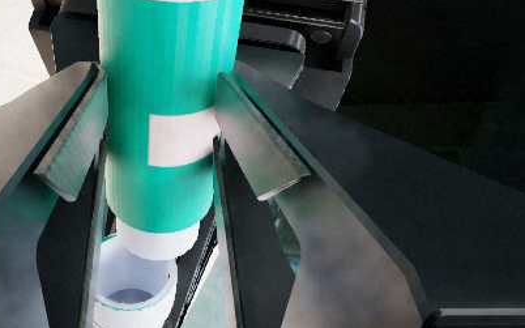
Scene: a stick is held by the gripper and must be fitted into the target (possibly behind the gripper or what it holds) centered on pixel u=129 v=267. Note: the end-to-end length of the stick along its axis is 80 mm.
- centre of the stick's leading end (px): [157, 226]
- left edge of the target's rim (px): [88, 267]
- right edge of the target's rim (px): [171, 268]
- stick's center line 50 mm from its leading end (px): [167, 49]
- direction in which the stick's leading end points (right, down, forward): [-0.06, 0.70, 0.72]

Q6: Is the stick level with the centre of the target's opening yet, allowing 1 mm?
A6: no
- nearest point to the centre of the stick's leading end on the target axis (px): [129, 232]
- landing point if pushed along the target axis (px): [155, 261]

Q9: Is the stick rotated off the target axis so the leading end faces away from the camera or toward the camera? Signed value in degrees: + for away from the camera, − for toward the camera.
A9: -1

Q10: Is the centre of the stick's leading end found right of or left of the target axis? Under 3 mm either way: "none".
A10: right

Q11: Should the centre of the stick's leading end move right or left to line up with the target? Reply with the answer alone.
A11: left

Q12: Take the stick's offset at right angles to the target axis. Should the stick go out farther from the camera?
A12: No

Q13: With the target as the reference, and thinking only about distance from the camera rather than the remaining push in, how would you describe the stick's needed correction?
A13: Closer to the camera

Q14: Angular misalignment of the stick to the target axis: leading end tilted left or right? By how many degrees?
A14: 0 deg
